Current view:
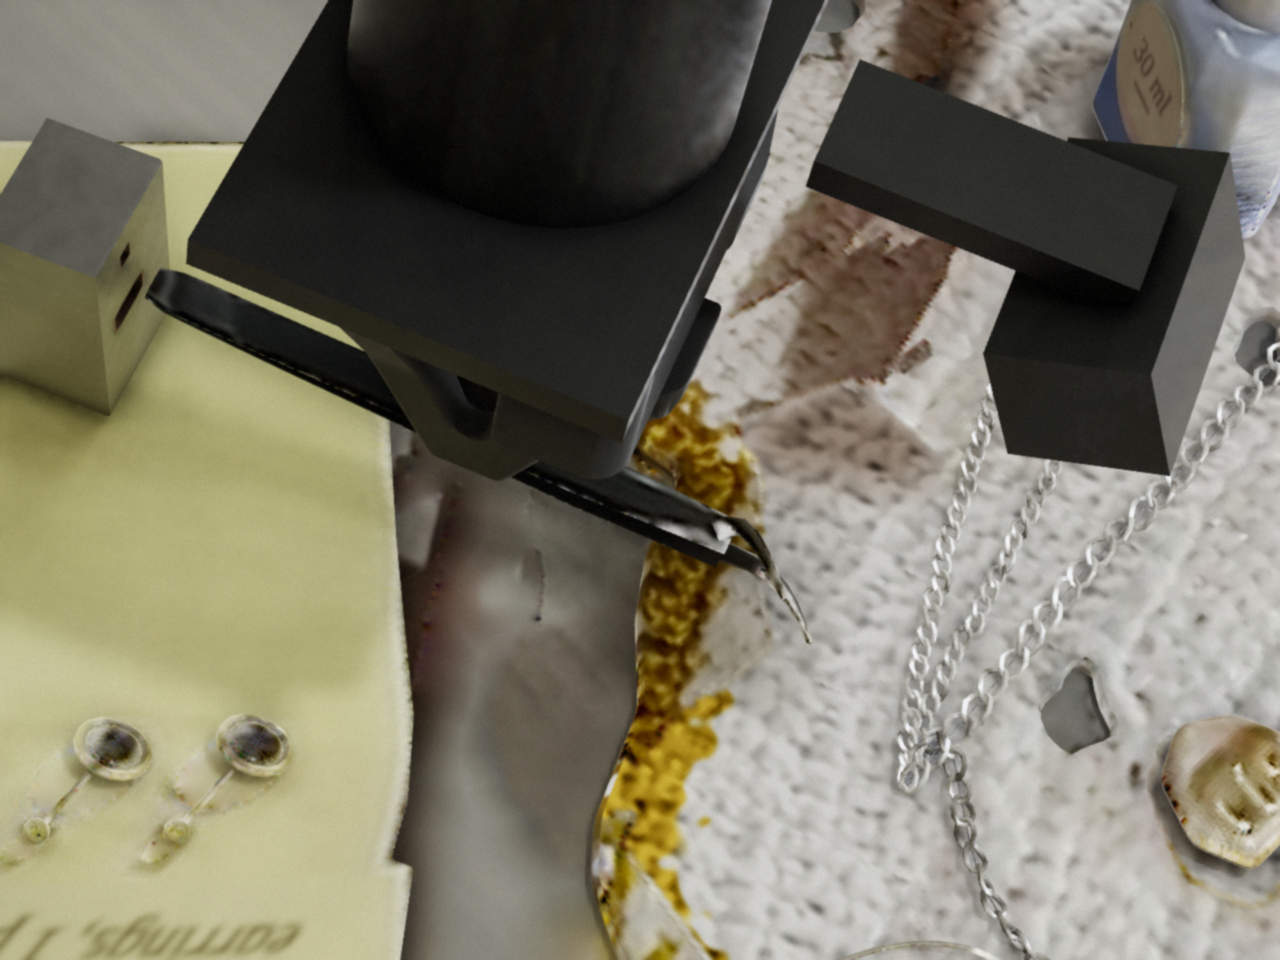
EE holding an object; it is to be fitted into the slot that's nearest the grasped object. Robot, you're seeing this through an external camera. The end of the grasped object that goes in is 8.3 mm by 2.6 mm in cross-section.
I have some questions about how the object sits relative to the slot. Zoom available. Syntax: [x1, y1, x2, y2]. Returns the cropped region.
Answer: [70, 130, 330, 390]
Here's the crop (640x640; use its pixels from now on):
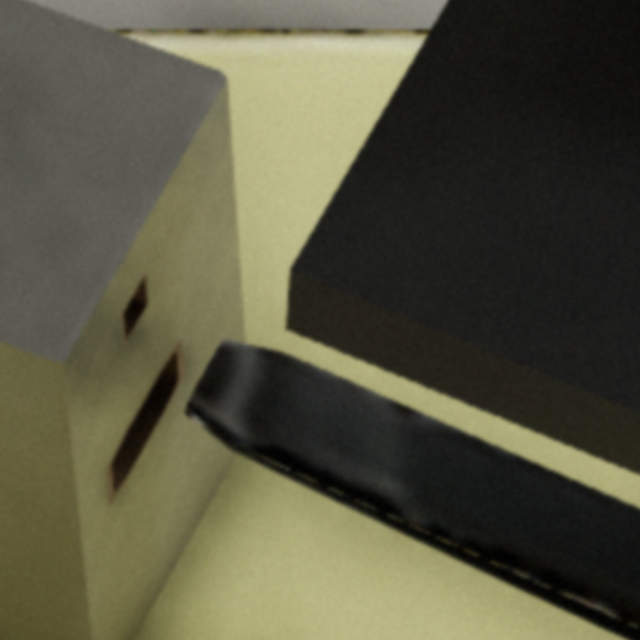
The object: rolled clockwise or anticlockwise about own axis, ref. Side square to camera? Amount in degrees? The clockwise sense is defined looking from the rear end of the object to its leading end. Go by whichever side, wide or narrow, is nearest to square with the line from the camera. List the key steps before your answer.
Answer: Across its leading end, its midline runs from (182, 414) to (224, 339)
Square to the camera, that would run from (183, 420) to (224, 331)
So it's rolled about 29° clockwise
Answer: Clockwise, 29°
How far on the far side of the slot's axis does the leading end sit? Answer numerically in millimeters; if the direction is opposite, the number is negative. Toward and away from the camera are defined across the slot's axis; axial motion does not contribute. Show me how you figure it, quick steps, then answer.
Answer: Leading end at (203, 376), slot at (145, 422)
Gap along the axis ≈ 3.1 mm
Pushed straight in, it lands at (162, 361)
Its miss has a component of 5.0 px nearer to the camera
Scale that way ≈ 4.02 px/mm
Offset = 5.0 / 4.02 = 1.2 mm
Answer: -1.2
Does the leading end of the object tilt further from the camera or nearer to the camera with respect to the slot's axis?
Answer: Nearer
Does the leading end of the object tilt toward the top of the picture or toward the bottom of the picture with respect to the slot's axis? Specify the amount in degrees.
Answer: Up, 4°
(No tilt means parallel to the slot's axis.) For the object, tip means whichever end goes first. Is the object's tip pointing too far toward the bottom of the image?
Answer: No
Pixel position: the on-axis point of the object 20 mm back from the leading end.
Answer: (467, 497)
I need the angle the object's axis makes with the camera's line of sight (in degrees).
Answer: 81°
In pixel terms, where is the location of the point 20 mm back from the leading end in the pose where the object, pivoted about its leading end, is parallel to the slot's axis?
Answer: (470, 474)
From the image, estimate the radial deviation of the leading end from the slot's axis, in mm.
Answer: 4.5 mm
